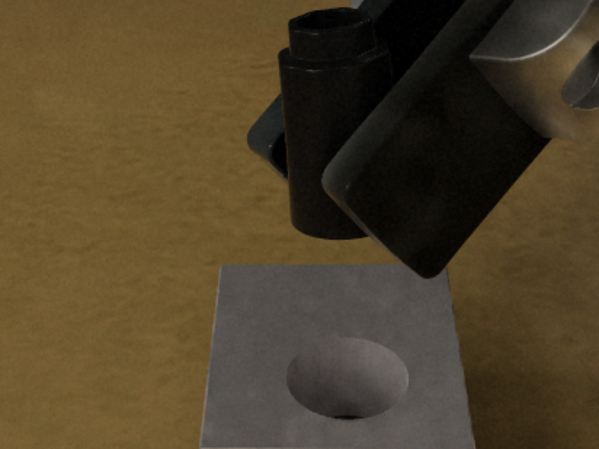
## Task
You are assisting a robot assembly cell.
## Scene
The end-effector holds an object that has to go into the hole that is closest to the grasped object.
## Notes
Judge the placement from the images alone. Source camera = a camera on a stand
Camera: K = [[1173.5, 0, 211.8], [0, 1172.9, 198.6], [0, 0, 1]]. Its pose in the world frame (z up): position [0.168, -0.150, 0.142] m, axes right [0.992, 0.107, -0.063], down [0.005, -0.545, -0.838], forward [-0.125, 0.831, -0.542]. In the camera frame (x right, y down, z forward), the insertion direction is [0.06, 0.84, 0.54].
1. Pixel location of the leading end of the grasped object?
(348,214)

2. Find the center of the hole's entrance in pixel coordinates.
(347,376)

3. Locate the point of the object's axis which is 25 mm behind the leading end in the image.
(332,48)

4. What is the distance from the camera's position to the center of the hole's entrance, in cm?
19.0 cm

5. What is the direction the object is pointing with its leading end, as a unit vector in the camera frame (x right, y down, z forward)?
[0.13, 0.91, 0.40]

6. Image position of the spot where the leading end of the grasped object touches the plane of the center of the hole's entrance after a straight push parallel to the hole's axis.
(349,378)

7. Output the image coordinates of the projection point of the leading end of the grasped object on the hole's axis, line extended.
(346,213)

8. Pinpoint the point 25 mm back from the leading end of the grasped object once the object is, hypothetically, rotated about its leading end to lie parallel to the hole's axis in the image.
(348,58)

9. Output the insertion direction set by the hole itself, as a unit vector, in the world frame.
[0.00, 0.00, -1.00]

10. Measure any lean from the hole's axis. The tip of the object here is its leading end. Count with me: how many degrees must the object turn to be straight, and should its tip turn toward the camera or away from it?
9 degrees, away from the camera.

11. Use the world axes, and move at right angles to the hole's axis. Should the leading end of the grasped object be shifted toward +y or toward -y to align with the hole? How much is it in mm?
+y, 0.3 mm

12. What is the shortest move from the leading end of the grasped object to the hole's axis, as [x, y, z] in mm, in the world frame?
[-0.3, 0.3, 0.0]

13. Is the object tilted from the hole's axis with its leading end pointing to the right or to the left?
right

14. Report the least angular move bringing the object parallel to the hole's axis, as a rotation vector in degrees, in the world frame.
[9, 5, 0]

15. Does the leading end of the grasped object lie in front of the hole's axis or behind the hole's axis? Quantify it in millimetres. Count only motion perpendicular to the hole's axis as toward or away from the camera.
in front, 0.3 mm
